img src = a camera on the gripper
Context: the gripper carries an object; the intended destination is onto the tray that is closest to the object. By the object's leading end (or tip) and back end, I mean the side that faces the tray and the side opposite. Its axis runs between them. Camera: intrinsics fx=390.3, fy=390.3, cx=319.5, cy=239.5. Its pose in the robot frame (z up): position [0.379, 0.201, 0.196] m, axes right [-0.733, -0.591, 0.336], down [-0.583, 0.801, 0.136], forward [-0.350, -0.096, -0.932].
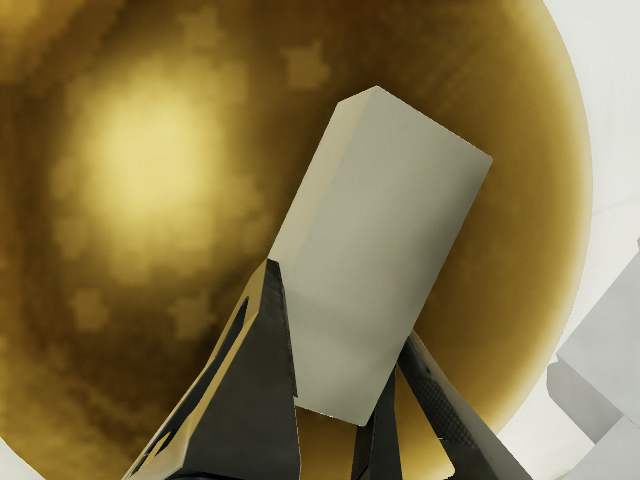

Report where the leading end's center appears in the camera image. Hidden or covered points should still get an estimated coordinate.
(337, 248)
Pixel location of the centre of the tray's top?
(305, 225)
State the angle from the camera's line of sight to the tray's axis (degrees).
19
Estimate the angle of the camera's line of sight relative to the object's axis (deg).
25
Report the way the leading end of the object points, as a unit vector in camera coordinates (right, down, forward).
[-0.34, -0.16, 0.93]
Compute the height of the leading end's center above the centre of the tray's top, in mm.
2
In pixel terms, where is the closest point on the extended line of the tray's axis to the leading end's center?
(307, 226)
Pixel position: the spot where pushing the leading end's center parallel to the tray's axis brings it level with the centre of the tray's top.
(335, 247)
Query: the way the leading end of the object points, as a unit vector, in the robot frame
[0.02, -0.02, -1.00]
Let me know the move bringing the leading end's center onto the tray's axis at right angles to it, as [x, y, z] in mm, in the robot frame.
[16.0, 0.6, 0.0]
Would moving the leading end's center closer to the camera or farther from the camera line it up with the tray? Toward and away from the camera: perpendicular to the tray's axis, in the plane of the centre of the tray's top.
closer
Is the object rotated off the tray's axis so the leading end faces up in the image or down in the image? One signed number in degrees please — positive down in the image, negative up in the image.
-1
